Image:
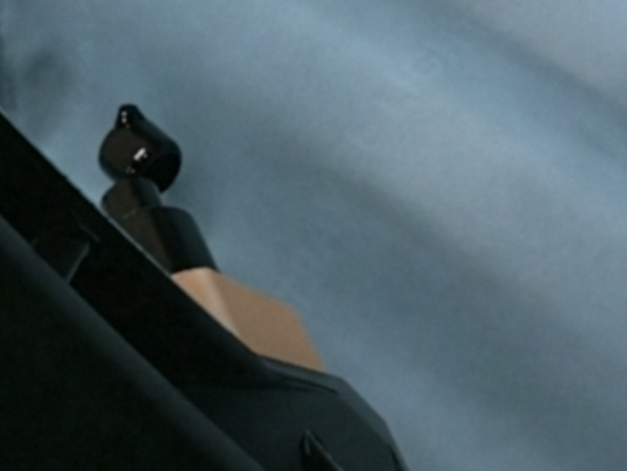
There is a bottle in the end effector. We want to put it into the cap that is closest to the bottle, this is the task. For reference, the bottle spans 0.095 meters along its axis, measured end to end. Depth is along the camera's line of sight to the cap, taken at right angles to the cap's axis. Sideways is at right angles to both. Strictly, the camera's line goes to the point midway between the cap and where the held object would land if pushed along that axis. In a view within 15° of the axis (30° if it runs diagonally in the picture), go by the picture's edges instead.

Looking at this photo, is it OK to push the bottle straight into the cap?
Not yet. Tilt the bottle's rear end 18° toward the top of the picture and 9° away from the viewer, pivoting on its leading end. Move the bottle 7 mm toward the top of the picture and 10 mm away from the viewer. Then guide it straight in.
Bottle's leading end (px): (128, 198)
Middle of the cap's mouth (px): (159, 176)
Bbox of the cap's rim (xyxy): [137, 153, 180, 198]
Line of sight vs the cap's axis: 57°
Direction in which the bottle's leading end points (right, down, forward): [-0.33, -0.65, 0.68]
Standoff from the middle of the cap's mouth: 5 mm
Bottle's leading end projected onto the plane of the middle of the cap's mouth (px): (114, 184)
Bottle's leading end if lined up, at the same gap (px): (173, 189)
